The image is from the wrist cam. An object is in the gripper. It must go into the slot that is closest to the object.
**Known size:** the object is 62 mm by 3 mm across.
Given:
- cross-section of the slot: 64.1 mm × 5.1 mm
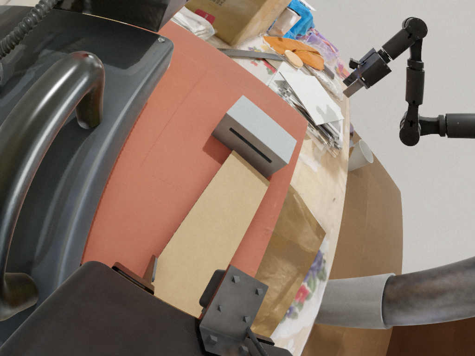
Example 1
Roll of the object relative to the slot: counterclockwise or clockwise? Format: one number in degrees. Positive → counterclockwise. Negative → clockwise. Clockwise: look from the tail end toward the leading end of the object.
-3
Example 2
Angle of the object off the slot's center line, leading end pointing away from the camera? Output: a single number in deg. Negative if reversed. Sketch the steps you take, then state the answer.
If it were straight, the object would be seen about 50° from end-on
It's seen about 51° from end-on
Its tail end leans 51 - 50 = 1° farther from the camera, so its leading end points closer to the camera
Answer: -1
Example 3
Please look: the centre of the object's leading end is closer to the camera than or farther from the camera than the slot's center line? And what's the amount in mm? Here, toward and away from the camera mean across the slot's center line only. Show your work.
Leading end at [251, 167], slot at [251, 145]
Gap along the axis ≈ 10.9 mm
Pushed straight in, it lands at [255, 161]
Its miss has a component of 11.4 px farther from the camera
Scale that way ≈ 0.56 px/mm
Offset = 11.4 / 0.56 = 20.4 mm
Answer: Farther, 20.4 mm
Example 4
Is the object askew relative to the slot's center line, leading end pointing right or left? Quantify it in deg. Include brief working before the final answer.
Leading end at [251, 167]
50 mm back along its center line: [233, 198]
If it were straight, that would be at [234, 198]
The difference has a component of 0.8 px left
At about 0.92 px/mm, that's 0.8 / 0.92 = 0.9 mm
Its tail end leans asin(0.9 / 50) = 1° that way, so its leading end points right
Answer: Right, 1°
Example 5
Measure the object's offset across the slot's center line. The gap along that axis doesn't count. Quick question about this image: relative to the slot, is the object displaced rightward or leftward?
It's displaced rightward.
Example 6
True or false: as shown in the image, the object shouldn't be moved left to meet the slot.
False
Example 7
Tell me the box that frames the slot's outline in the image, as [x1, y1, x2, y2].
[228, 127, 272, 163]
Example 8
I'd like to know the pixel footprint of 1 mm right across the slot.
0.8
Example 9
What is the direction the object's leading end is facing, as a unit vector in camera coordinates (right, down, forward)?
[0.44, -0.70, 0.56]
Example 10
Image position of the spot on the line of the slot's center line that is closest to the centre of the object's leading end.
[247, 151]
